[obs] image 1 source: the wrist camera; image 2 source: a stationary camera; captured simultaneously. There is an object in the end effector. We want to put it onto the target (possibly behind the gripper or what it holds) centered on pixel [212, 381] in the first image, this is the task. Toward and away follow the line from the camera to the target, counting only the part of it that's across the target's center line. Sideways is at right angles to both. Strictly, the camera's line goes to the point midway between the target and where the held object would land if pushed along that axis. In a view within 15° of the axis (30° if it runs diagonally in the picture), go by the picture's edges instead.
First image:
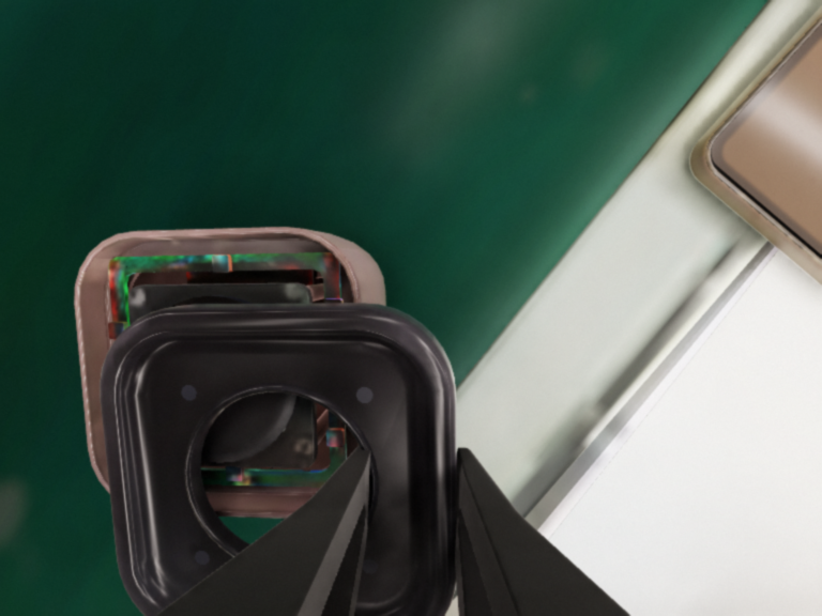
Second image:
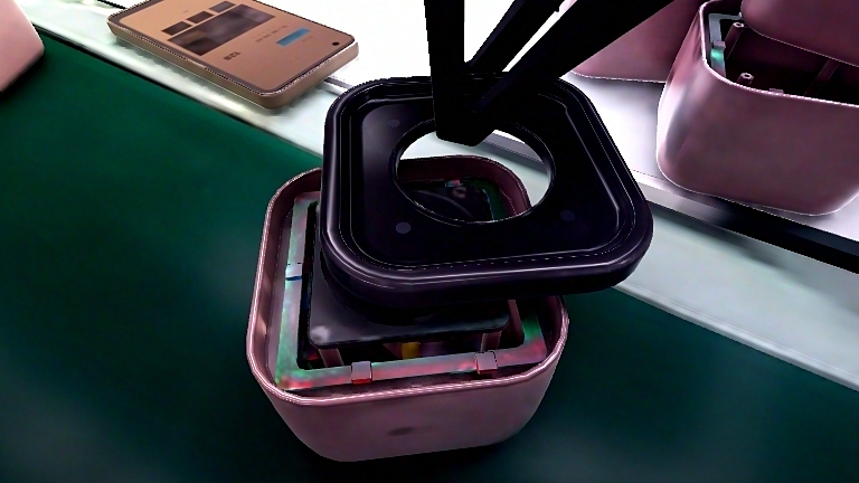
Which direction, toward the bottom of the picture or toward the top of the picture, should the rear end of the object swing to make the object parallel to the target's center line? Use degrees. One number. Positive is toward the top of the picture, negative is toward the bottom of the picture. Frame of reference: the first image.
0.6
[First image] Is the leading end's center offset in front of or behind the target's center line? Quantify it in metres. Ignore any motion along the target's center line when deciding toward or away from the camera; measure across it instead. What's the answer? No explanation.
0.0027 m in front
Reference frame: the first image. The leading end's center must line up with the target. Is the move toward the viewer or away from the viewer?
away
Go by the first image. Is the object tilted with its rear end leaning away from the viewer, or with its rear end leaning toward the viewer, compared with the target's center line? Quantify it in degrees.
1.3 degrees away
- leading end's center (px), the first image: (286,470)
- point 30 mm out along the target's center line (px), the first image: (129,421)
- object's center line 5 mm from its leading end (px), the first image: (279,480)
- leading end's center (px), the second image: (471,176)
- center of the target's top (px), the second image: (402,244)
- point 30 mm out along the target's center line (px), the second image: (395,163)
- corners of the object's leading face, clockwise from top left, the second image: (329,99), (569,86), (672,285), (319,316)
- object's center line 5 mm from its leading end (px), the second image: (473,164)
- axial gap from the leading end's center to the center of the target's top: 0.0037 m
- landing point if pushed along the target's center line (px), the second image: (471,185)
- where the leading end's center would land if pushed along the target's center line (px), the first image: (291,464)
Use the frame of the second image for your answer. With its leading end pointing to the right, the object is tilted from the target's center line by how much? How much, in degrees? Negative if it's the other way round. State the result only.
-1.3
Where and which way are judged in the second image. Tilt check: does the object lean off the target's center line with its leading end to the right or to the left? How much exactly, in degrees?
1.3 degrees left
